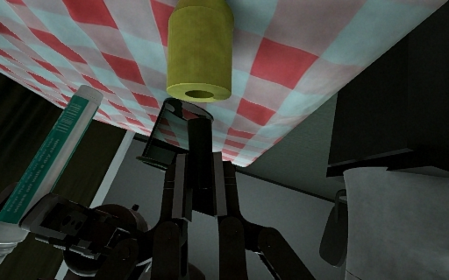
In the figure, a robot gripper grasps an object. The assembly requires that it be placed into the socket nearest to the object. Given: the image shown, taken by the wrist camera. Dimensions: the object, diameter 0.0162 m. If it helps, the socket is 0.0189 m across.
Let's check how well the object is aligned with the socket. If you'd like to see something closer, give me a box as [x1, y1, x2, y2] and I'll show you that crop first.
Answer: [120, 50, 290, 220]
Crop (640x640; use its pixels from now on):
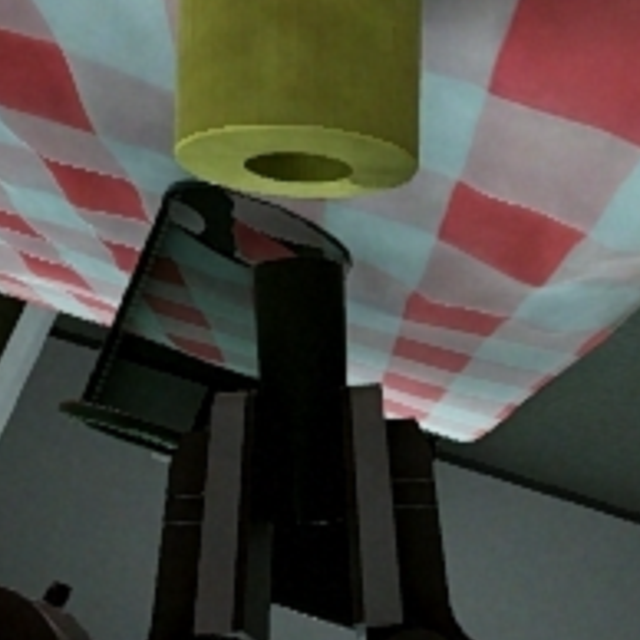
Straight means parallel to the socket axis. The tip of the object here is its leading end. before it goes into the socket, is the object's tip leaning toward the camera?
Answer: no
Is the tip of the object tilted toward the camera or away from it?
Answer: away
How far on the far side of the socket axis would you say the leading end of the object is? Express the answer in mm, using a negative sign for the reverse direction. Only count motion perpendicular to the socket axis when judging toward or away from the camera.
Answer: 0
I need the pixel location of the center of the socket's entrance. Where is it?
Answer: [298, 168]
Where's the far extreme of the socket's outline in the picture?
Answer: [298, 182]
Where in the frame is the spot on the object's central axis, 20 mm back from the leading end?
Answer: [303, 380]
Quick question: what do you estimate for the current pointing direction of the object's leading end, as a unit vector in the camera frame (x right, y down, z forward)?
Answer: [-0.05, -0.99, 0.09]
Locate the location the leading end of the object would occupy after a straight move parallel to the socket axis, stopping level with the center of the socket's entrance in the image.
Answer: [301, 169]
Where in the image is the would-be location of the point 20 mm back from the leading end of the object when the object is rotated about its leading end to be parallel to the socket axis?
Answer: [295, 380]
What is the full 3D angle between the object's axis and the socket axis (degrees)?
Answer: 5
